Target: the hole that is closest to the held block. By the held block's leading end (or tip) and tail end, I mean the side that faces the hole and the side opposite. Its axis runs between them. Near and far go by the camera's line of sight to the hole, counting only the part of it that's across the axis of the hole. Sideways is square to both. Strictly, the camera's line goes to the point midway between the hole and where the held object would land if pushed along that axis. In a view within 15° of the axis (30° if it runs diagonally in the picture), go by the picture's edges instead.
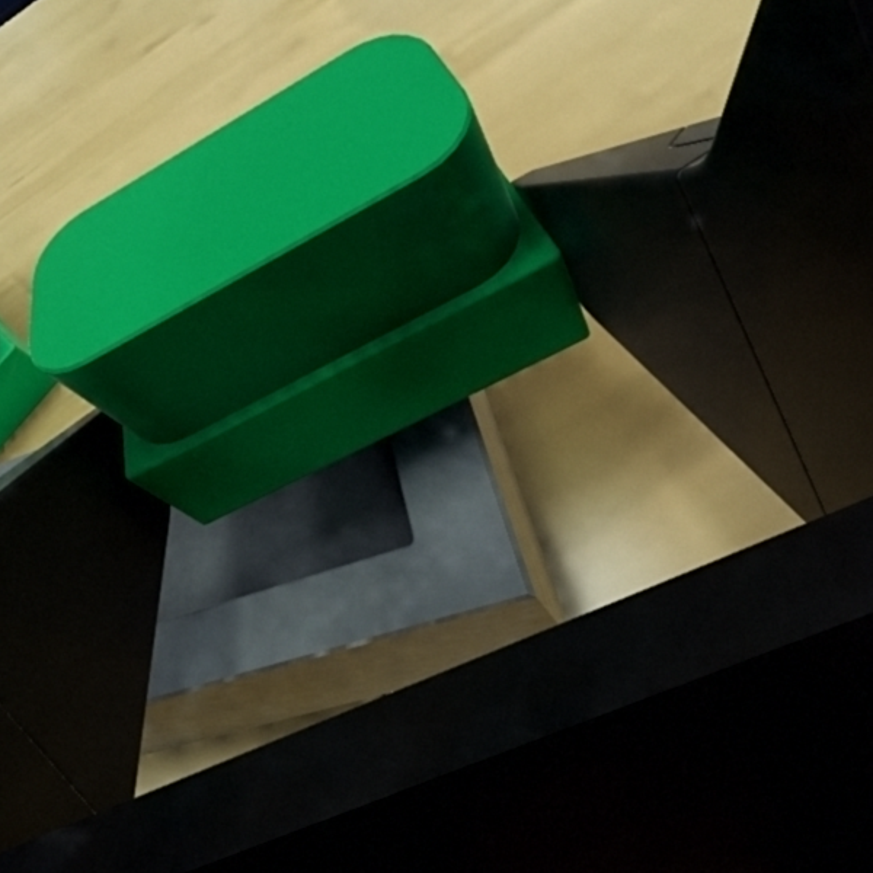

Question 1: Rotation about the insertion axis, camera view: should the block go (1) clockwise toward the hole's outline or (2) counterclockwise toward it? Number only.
1
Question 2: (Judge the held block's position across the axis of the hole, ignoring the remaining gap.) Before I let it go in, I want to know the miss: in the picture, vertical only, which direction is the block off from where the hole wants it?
Up
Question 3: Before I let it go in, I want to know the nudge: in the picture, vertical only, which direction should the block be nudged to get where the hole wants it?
Down
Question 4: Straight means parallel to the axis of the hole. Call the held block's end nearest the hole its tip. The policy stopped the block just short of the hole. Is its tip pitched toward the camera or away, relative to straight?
Its tip is pitched toward the camera.
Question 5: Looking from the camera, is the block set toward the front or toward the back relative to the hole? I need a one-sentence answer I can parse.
It is set toward the front.
